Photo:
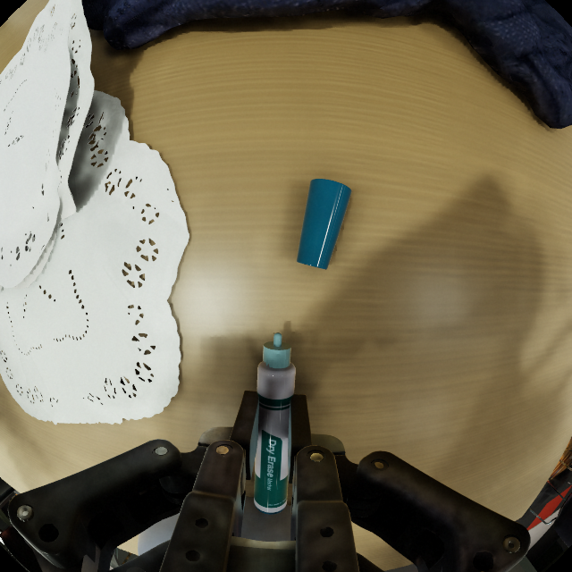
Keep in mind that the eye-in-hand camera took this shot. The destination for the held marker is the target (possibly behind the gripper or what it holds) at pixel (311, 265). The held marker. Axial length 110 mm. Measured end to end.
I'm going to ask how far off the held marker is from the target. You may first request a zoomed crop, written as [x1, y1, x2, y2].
[200, 230, 440, 470]
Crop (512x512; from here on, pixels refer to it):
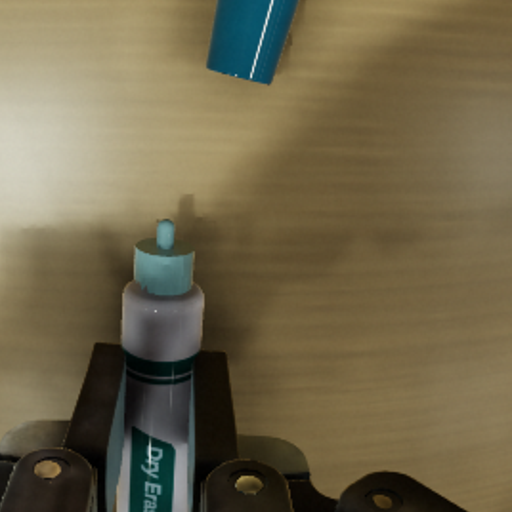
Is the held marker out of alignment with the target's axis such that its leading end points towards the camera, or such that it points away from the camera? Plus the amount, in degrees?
0°
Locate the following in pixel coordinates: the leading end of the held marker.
[166, 218]
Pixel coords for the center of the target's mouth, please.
[238, 76]
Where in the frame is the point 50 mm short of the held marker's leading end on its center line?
[156, 426]
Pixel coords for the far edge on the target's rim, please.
[237, 76]
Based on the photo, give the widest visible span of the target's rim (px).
61 px
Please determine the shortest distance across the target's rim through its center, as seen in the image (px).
1 px
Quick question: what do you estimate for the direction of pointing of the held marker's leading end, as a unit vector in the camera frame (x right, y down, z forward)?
[0.06, -0.99, -0.10]
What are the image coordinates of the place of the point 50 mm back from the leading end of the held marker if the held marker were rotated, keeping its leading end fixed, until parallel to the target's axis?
[115, 419]
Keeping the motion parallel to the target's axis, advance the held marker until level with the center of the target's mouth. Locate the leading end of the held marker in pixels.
[204, 68]
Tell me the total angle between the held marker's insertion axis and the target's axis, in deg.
11°
